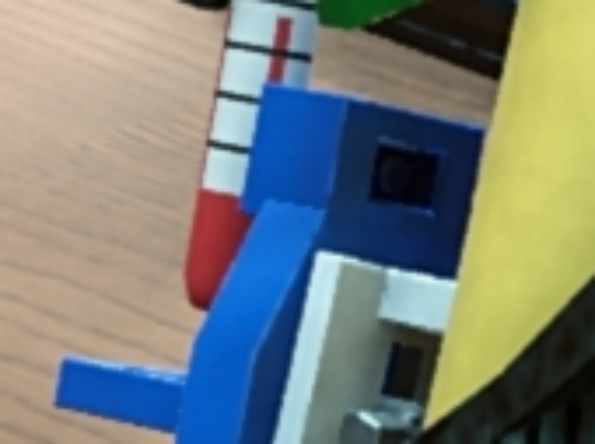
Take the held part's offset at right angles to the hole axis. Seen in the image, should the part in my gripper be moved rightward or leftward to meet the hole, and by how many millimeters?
Leftward, 3.8 mm
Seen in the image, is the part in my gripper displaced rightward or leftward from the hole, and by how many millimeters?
Rightward, 3.8 mm
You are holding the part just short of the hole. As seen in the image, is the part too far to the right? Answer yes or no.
Yes
